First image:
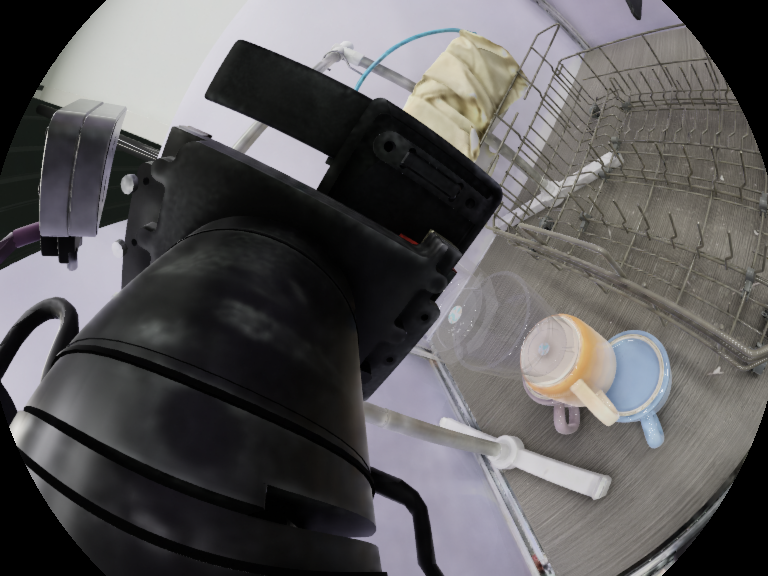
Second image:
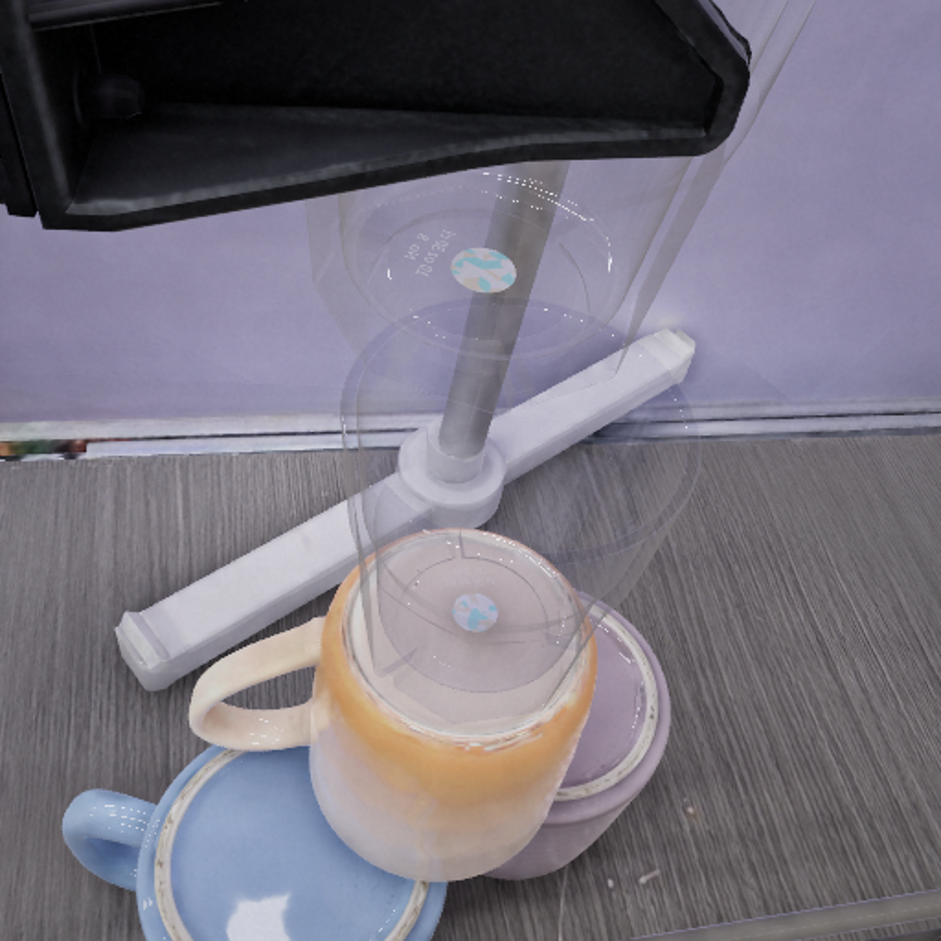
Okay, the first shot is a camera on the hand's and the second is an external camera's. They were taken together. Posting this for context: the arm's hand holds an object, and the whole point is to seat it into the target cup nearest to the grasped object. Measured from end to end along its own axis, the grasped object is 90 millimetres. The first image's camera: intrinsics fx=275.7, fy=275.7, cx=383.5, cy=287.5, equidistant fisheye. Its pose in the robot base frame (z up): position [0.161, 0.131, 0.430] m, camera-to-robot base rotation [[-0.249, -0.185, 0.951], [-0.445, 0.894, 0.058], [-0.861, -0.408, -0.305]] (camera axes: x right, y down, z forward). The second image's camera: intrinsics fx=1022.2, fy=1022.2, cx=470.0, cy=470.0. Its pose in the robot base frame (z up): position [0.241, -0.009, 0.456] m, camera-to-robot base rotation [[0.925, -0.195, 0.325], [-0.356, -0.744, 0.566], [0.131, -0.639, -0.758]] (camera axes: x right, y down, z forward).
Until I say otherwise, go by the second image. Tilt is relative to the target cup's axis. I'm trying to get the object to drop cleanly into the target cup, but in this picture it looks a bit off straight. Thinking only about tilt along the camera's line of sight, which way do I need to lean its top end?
Away from the camera
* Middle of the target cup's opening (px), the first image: (487, 319)
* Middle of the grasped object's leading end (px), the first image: (461, 317)
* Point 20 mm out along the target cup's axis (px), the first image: (469, 309)
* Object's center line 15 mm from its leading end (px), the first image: (444, 308)
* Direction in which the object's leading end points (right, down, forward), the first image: [0.83, 0.45, 0.32]
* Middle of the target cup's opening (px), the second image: (523, 415)
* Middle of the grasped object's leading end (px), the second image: (479, 291)
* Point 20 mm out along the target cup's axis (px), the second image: (539, 351)
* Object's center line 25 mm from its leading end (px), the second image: (498, 191)
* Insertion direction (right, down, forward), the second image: [-0.13, 0.64, 0.76]
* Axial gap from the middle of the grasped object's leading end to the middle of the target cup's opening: 32.6 mm
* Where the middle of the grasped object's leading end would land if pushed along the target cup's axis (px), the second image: (460, 401)
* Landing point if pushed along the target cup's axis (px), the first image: (492, 333)
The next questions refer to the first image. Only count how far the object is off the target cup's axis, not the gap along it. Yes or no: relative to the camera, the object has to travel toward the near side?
No
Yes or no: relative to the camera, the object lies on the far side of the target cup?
No
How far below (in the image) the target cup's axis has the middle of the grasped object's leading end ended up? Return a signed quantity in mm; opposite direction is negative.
+7.9
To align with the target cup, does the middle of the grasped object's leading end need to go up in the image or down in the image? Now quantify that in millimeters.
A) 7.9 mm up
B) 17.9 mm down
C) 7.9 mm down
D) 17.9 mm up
A
